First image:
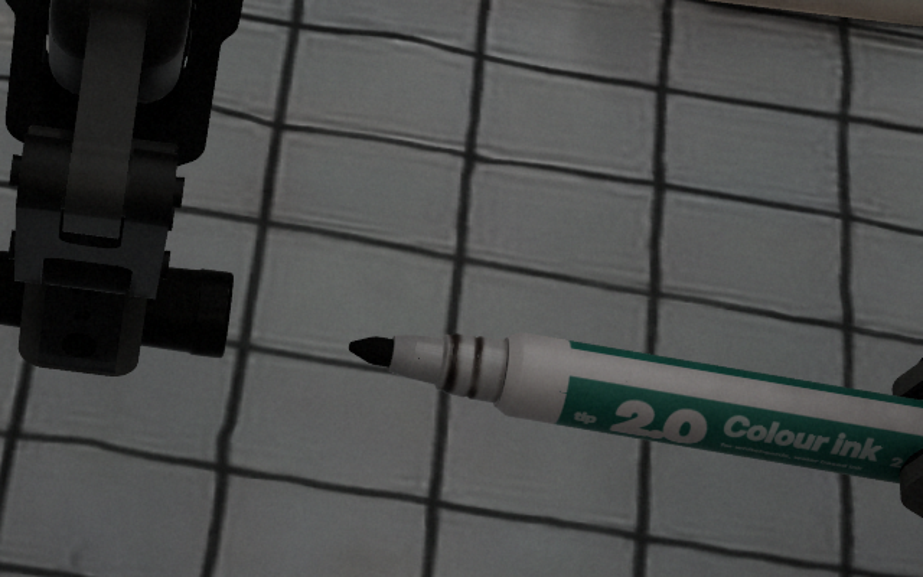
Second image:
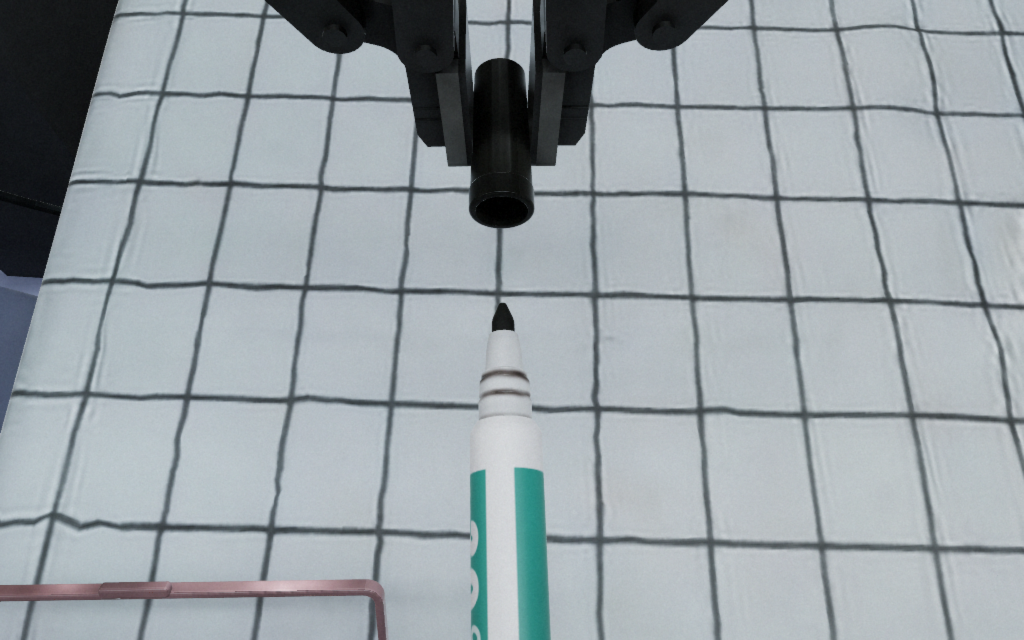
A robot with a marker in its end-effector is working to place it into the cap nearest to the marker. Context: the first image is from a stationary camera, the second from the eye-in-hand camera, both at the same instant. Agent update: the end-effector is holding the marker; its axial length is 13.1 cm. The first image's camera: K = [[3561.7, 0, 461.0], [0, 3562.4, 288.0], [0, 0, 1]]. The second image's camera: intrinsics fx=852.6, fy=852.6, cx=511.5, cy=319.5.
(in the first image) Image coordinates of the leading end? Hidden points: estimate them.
[349, 346]
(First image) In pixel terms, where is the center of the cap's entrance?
[228, 315]
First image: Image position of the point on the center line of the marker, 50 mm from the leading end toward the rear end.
[607, 390]
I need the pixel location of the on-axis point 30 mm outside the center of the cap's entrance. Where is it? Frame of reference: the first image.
[388, 335]
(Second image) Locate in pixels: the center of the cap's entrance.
[501, 211]
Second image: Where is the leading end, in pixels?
[502, 303]
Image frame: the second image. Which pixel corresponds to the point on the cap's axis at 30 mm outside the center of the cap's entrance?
[503, 321]
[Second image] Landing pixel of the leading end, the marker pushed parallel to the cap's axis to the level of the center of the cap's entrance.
[501, 220]
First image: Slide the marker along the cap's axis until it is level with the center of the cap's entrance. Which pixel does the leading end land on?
[226, 330]
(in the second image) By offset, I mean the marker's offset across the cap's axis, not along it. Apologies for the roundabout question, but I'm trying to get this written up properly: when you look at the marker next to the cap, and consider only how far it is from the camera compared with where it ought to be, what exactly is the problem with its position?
It's too far from the camera
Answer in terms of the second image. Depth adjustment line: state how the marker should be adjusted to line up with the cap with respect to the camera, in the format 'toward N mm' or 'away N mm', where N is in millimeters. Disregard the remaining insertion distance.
toward 4.0 mm
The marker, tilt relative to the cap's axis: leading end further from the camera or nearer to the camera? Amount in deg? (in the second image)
Nearer, 4°
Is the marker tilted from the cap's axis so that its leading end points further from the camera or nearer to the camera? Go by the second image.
Nearer
